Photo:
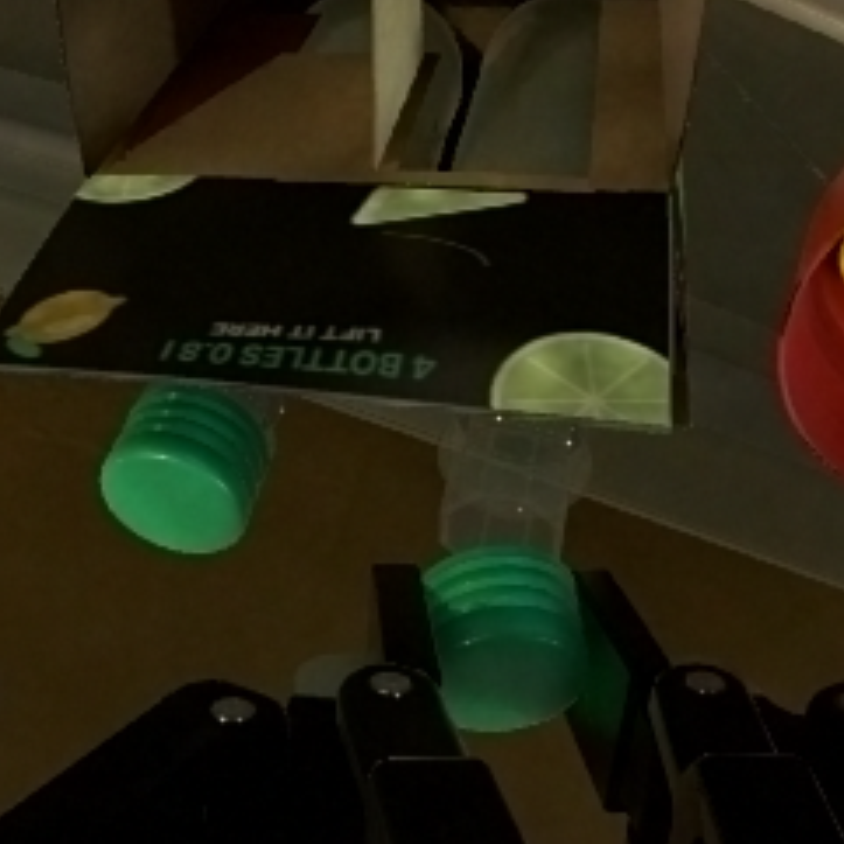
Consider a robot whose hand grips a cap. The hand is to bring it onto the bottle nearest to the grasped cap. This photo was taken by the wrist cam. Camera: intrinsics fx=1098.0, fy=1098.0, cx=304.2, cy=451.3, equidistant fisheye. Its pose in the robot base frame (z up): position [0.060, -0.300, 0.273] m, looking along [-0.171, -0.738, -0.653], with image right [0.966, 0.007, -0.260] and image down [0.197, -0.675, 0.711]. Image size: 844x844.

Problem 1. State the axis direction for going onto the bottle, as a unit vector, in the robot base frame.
[0.00, 0.00, -1.00]

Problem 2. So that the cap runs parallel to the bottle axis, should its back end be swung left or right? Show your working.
Leading end at [492, 597]
10 mm back along its center line: [499, 650]
If it were straight, that would be at [482, 651]
The difference has a component of 16.9 px right
At about 6.76 px/mm, that's 16.9 / 6.76 = 2.5 mm
Its back end leans asin(2.5 / 10) = 14° that way, so its leading end points left
Answer: left

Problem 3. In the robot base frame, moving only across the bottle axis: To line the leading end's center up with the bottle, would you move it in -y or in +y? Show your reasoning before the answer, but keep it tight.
Move right ≈ -0.6 mm, along [1.00, 0.03, 0.00]
Move away from the camera ≈ -4.6 mm, along [0.03, -1.00, 0.00]
y: -0.6 × 0.03 + -4.6 × -1.0 = 4.6 mm
Answer: +y

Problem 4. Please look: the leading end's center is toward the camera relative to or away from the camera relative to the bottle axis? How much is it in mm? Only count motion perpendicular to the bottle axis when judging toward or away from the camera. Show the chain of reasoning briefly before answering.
Leading end at [492, 597], bottle at [500, 535]
Gap along the axis ≈ 8.6 mm
Pushed straight on, it lands at [501, 554]
Its miss has a component of 18.3 px away from the camera
Scale that way ≈ 4.02 px/mm
Offset = 18.3 / 4.02 = 4.6 mm
Answer: away, 4.6 mm

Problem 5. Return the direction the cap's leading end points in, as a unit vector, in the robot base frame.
[-0.25, -0.07, -0.97]

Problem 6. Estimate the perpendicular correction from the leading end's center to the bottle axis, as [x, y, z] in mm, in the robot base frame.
[-0.8, 4.5, 0.0]

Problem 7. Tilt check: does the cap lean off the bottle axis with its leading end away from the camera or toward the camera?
away
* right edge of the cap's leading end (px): [575, 596]
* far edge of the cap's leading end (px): [484, 648]
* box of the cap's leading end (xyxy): [408, 541, 576, 647]
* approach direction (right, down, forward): [0.26, -0.71, 0.65]
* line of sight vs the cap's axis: 52 deg
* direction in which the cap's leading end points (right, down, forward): [0.01, -0.69, 0.73]
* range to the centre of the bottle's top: 17.0 cm
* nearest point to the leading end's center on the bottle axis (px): [492, 579]
